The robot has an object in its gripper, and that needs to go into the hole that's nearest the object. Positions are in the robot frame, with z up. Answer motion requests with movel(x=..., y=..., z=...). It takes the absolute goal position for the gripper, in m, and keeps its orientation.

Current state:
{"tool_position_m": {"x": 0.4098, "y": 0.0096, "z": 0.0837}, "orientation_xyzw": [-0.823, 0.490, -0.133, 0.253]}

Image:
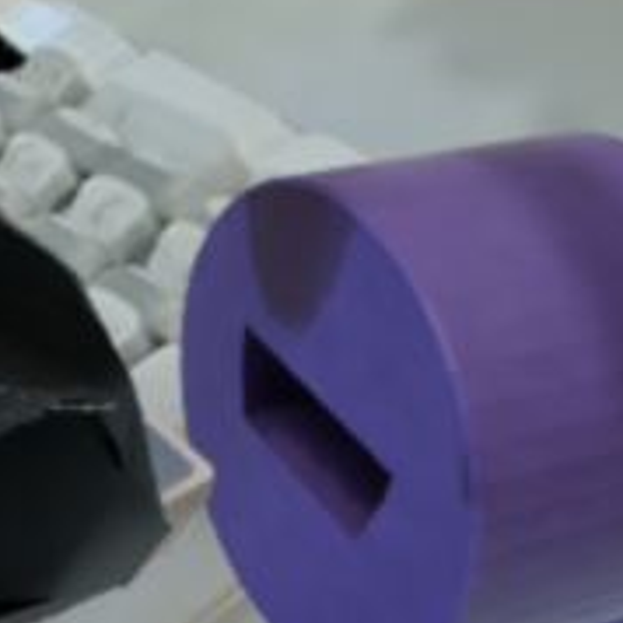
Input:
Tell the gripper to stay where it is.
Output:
movel(x=0.4098, y=0.0096, z=0.0837)
